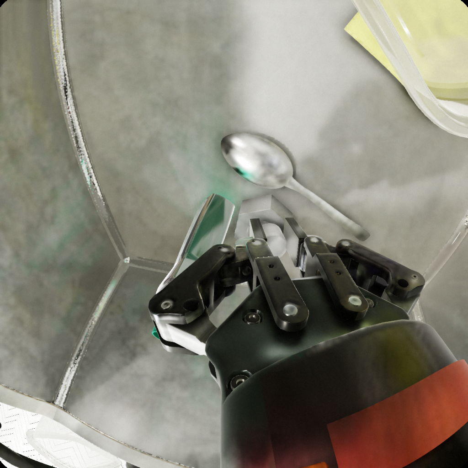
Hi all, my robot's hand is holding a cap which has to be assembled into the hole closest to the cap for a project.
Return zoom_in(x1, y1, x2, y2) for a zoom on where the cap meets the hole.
zoom_in(210, 190, 310, 290)
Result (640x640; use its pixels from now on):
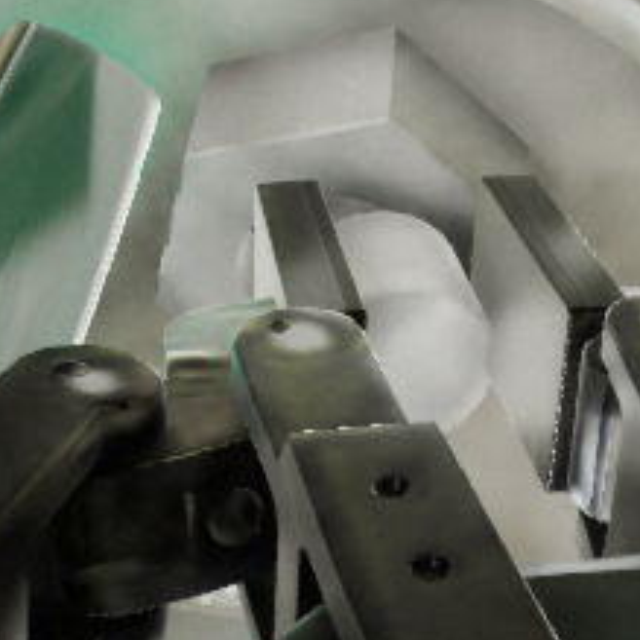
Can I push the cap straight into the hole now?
No. Swing the cap's tail end 15° left and 12° farther from the camera, pivoting on its leading end. Shift the cap 4.7 mm left and 1.6 mm farther from the camera. Then guide it straight in.
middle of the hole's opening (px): [335, 273]
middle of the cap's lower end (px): [370, 291]
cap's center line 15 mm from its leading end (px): [398, 358]
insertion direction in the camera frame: [0.18, -0.68, 0.72]
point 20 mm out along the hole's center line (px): [321, 385]
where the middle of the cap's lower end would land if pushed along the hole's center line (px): [373, 268]
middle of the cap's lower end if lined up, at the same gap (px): [333, 296]
